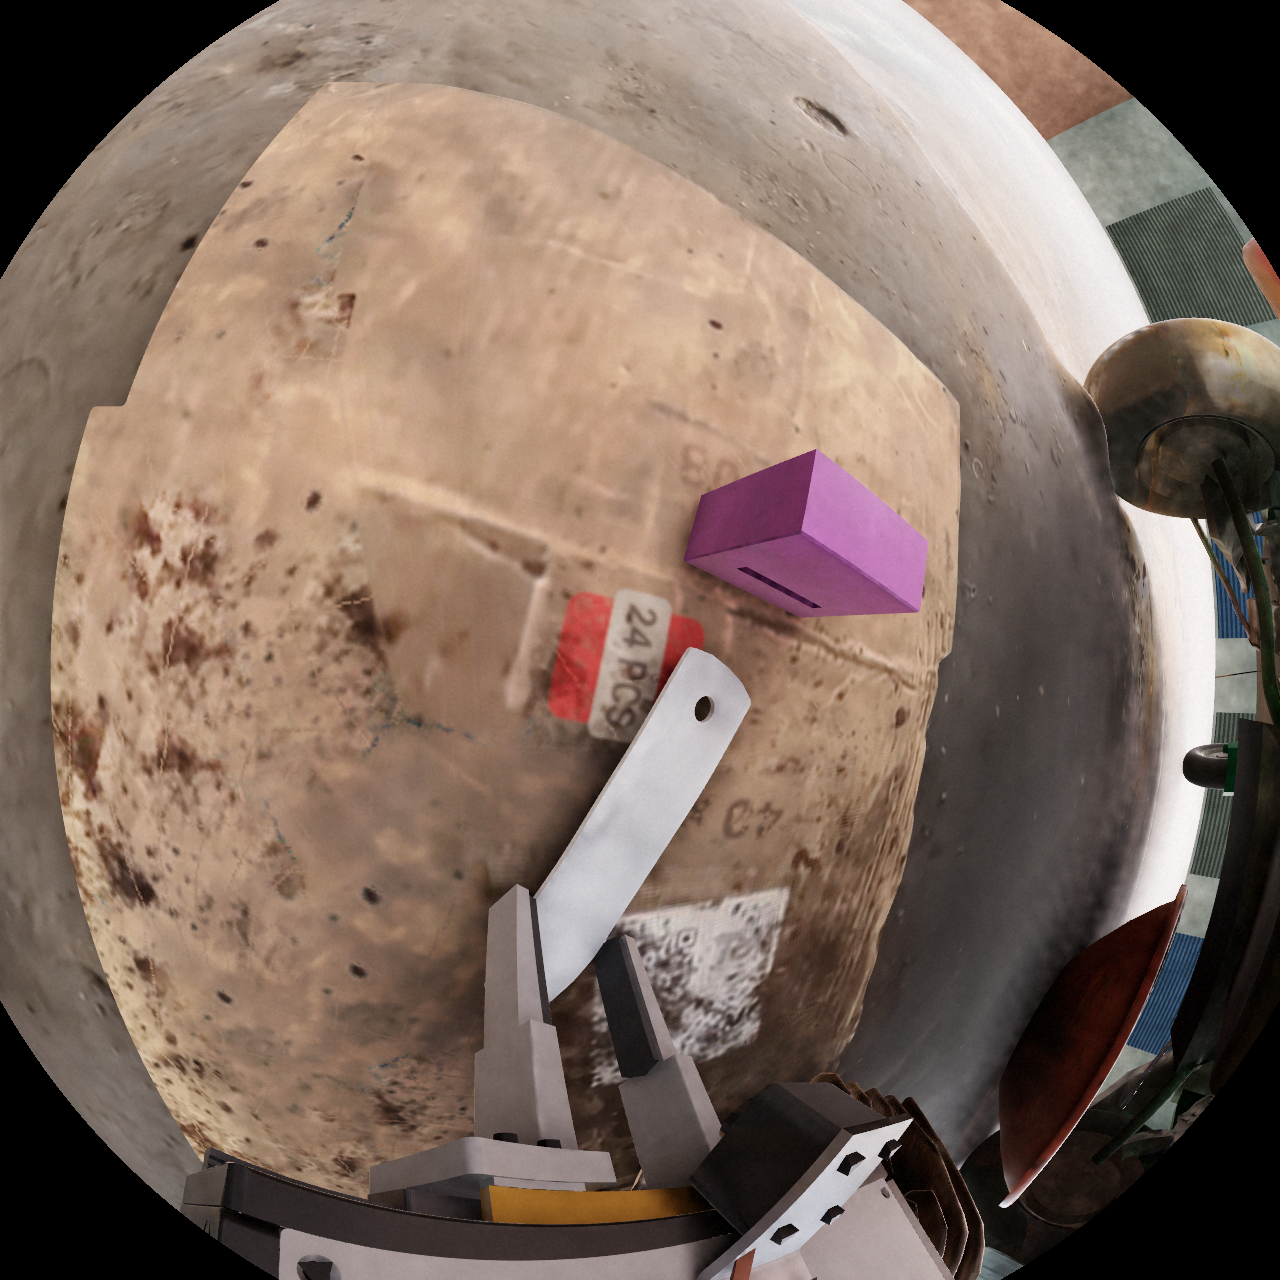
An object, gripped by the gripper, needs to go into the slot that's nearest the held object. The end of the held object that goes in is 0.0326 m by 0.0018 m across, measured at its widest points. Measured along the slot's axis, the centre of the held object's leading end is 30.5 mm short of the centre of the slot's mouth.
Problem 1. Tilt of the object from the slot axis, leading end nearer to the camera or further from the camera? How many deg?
further, 11 degrees
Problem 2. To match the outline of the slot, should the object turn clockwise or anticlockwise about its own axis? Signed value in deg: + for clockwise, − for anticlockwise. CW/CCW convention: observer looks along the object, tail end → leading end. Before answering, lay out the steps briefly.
Across its leading end, its midline runs from [706, 647] to [746, 687]
Matched to the slot, that would run from [703, 647] to [750, 688]
So it's rolled about 8° clockwise
Final answer: -8
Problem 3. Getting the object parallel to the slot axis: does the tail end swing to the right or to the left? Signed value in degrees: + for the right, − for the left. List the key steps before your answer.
Leading end at [727, 668]
50 mm back along its center line: [642, 809]
If it were straight, that would be at [682, 823]
The difference has a component of 40.1 px to the left
At about 3.33 px/mm, that's 40.1 / 3.33 = 12.0 mm
Its tail end leans asin(12.0 / 50) = 14° that way, so its leading end points to the right
Final answer: 14
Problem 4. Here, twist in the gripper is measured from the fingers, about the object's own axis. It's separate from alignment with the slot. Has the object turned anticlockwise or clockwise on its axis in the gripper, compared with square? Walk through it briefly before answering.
Across its leading end, its midline runs from [706, 647] to [746, 687]
Square in the fingers, that would run from [703, 647] to [749, 687]
So it's rolled about 7° clockwise
Final answer: clockwise
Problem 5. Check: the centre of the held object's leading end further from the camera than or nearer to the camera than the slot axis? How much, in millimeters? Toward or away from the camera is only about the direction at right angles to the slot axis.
nearer, 4.2 mm
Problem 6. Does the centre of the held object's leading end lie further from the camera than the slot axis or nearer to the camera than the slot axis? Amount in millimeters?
nearer, 4.2 mm
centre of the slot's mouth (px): [781, 588]
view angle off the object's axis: 73 degrees
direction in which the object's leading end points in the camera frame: [0.52, -0.81, 0.26]
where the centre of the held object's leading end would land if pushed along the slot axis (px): [750, 577]
